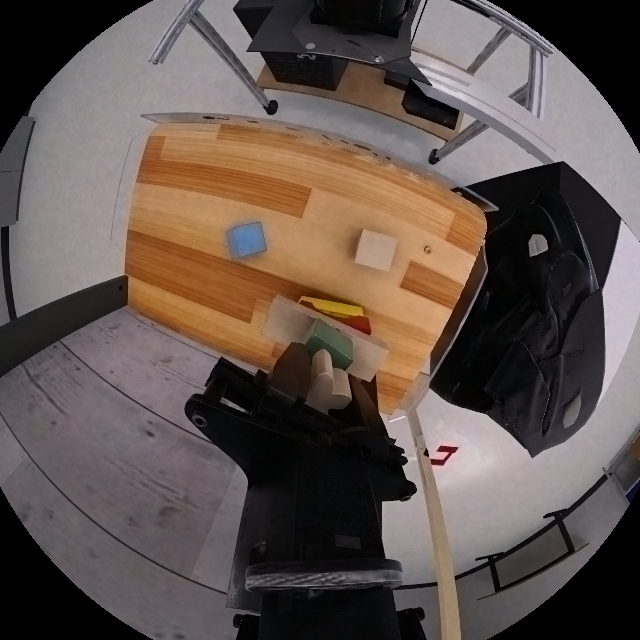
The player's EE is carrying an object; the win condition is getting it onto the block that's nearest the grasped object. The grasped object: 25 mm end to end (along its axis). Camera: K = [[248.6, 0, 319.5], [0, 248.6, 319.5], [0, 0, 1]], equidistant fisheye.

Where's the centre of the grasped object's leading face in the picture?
[319, 373]

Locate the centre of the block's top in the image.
[320, 365]

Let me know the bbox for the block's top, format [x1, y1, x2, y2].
[287, 334, 354, 392]

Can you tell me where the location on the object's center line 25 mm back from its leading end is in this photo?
[320, 400]

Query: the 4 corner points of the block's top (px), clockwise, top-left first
[313, 334], [354, 361], [325, 392], [287, 368]

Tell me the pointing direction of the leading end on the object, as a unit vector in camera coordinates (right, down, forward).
[-0.02, -0.34, 0.94]

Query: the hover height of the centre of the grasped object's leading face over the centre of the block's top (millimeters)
8.6 mm

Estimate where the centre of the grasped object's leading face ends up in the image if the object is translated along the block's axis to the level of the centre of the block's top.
[321, 365]

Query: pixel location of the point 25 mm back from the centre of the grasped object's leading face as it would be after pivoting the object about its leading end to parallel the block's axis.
[313, 401]

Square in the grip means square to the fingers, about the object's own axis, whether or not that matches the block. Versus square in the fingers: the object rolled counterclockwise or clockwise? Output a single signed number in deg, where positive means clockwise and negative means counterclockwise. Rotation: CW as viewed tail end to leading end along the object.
+19

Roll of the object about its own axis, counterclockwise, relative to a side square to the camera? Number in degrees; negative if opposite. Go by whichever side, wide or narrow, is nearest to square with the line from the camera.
+35

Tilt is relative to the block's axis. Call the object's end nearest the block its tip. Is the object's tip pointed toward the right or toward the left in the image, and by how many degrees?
Toward the left, 7°

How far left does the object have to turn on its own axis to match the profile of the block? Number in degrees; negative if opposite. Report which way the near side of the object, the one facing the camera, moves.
+19

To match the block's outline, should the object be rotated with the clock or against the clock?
against
